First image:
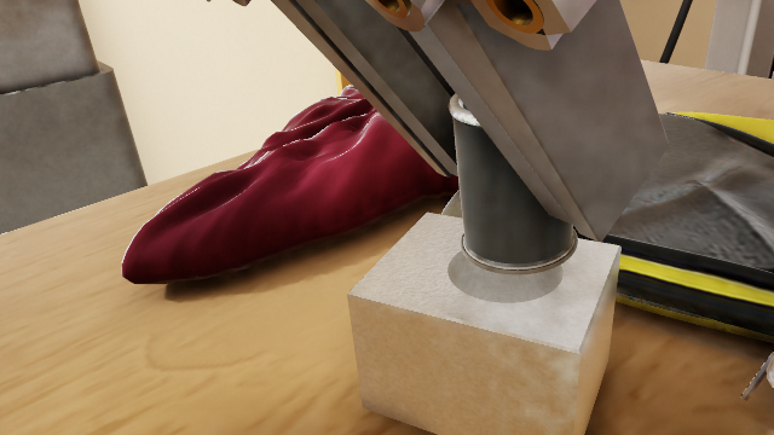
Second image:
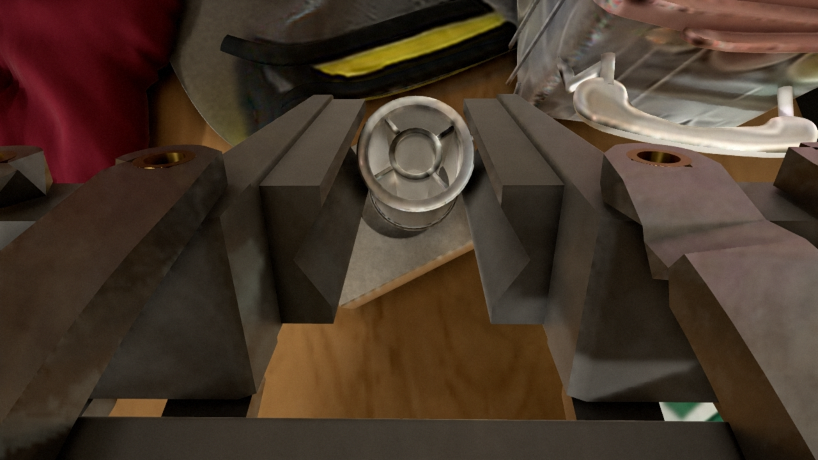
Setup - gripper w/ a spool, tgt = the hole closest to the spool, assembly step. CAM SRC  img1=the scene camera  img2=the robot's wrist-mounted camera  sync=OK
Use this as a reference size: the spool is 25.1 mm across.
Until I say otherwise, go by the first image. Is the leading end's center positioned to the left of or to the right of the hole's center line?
Right
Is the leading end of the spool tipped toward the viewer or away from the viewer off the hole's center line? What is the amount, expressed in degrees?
Away, 3°
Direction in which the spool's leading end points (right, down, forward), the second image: [0.00, 0.11, 0.99]
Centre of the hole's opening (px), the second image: [400, 194]
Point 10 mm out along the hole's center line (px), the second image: [399, 185]
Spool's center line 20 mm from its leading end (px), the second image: [414, 168]
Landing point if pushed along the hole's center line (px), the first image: [517, 276]
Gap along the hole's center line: 9.2 mm
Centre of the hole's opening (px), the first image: [504, 269]
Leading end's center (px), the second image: [413, 185]
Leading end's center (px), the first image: [517, 241]
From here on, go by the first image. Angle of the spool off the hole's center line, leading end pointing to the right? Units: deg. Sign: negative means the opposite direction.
3
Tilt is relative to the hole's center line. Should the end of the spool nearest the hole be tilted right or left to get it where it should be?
left
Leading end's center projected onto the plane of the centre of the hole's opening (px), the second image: [413, 194]
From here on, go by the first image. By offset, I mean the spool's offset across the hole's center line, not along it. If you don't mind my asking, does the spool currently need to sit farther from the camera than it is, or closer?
farther
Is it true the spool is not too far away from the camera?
Yes
